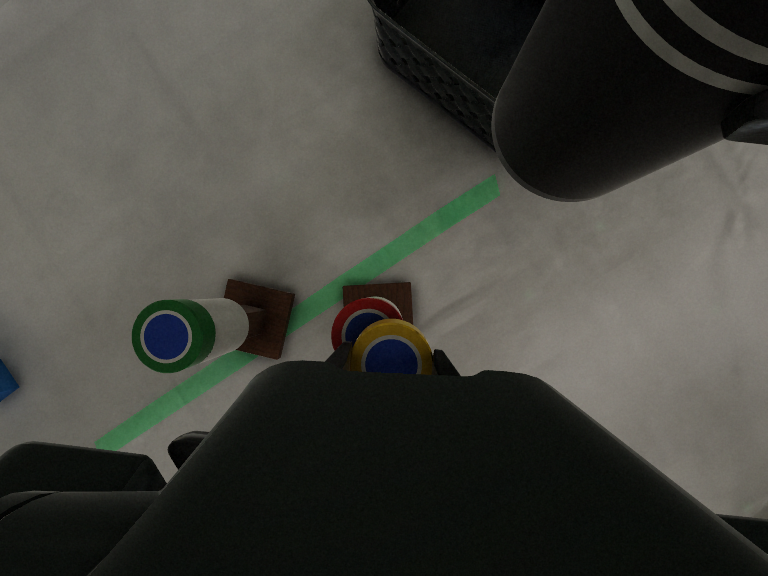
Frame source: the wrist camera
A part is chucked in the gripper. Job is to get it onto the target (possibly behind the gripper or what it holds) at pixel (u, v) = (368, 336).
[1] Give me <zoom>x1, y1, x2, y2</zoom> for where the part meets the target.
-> <zoom>240, 230, 430, 420</zoom>
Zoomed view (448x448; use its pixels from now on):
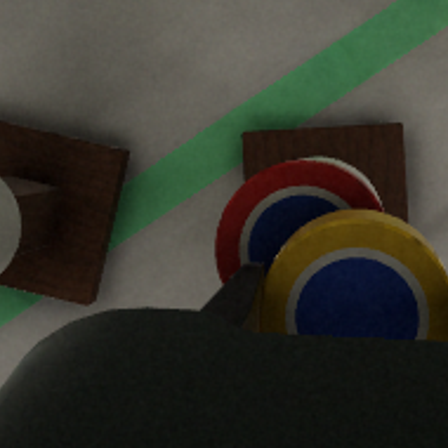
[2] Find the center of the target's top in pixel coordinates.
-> (303, 250)
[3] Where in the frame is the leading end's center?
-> (357, 299)
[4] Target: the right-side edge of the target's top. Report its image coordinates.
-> (393, 250)
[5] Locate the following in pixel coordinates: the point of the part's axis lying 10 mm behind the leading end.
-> (357, 313)
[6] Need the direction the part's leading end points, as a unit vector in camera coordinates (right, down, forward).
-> [0.03, -0.07, 1.00]
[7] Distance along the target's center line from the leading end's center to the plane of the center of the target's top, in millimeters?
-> Can't tell exactly when looking along the axis: probably 0 to 10 mm. A look from the side would help.
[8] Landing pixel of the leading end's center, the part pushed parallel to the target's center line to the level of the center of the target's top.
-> (357, 295)
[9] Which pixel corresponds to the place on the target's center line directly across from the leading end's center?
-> (301, 252)
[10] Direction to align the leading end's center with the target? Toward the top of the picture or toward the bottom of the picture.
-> up
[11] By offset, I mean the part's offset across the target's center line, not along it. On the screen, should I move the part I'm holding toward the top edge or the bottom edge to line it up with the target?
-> top
